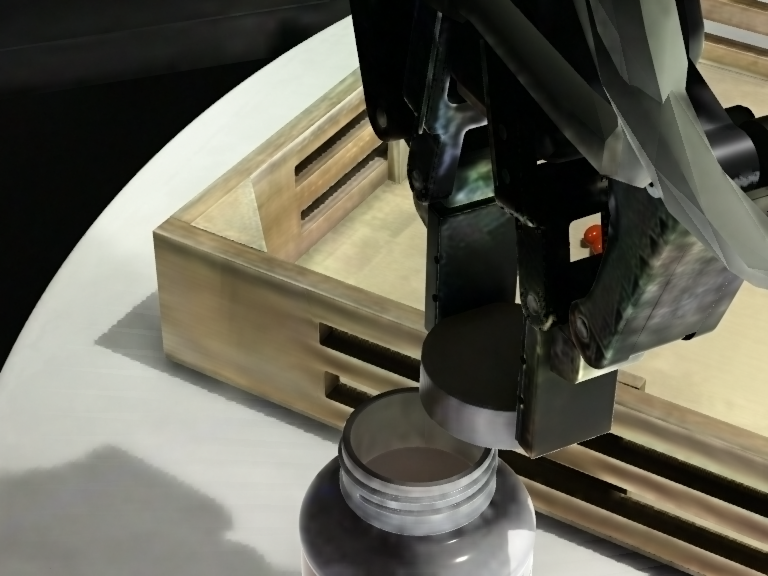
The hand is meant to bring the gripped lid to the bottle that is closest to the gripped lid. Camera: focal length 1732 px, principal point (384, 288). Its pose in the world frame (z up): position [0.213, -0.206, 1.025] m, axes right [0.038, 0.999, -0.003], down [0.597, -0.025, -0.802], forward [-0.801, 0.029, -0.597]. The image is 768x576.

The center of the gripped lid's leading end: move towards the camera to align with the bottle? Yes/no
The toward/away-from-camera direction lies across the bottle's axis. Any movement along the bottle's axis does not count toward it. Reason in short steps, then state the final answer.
Lower end at (505, 391), bottle at (418, 435)
Gap along the axis ≈ 5.3 mm
Pushed straight on, it lands at (504, 409)
Its miss has a component of 29.1 px away from the camera
Scale that way ≈ 2.86 px/mm
Offset = 29.1 / 2.86 = 10.2 mm
Answer: yes
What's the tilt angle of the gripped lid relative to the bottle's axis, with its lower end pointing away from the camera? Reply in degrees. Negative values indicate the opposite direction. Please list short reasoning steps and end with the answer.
If it were straight, the gripped lid would be seen about 50° from end-on
It's seen about 50° from end-on
Its tail end leans 50 - 50 = 0°
Answer: 0
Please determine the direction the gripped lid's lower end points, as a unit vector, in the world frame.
[-0.01, 0.00, -1.00]
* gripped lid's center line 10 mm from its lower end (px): (507, 358)
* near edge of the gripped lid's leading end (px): (505, 450)
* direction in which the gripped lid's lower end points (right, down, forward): [0.00, 0.80, 0.60]
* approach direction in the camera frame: [0.00, 0.80, 0.60]
